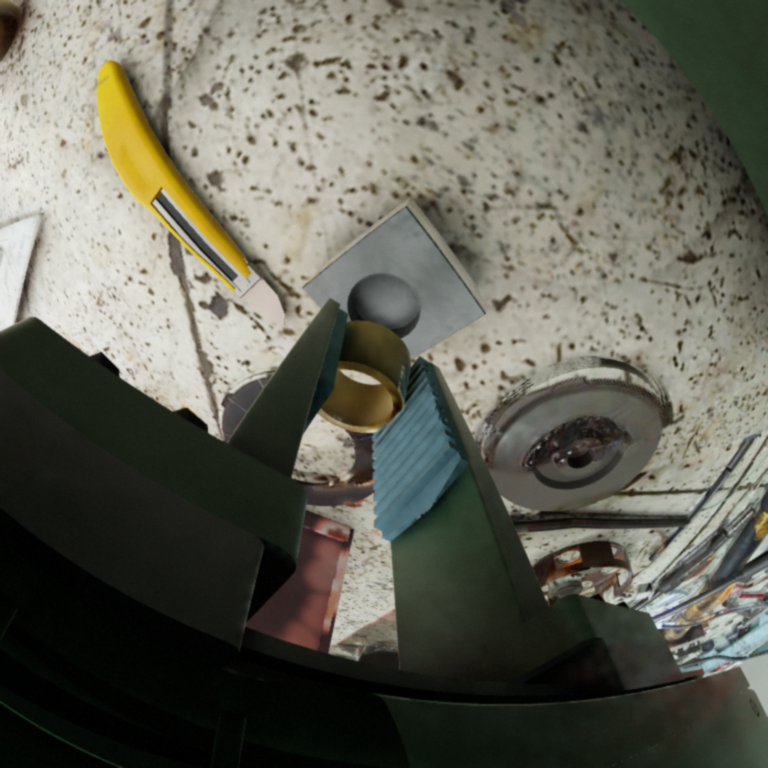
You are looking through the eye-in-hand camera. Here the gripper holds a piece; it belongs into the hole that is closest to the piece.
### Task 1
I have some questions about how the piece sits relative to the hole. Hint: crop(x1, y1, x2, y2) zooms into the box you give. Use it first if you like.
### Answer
crop(310, 230, 510, 430)
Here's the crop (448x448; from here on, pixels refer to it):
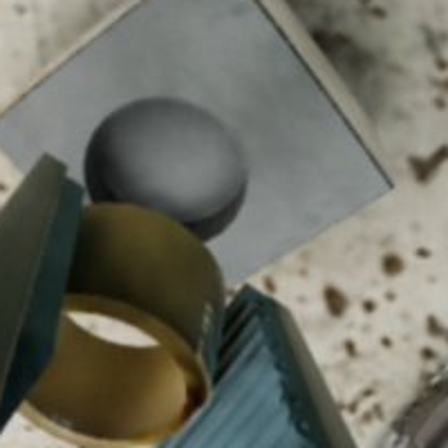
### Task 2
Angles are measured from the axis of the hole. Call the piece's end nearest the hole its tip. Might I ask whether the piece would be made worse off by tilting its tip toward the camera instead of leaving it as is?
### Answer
Yes
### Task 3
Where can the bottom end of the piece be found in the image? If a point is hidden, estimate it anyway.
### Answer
[126, 286]
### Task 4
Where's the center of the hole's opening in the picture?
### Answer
[165, 175]
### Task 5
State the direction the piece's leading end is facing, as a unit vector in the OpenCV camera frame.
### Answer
[0.17, -0.68, 0.71]
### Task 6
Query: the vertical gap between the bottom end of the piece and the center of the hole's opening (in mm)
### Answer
37 mm
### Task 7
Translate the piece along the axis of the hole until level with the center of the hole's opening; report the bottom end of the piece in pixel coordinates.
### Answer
[161, 176]
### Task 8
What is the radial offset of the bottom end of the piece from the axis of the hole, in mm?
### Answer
1 mm
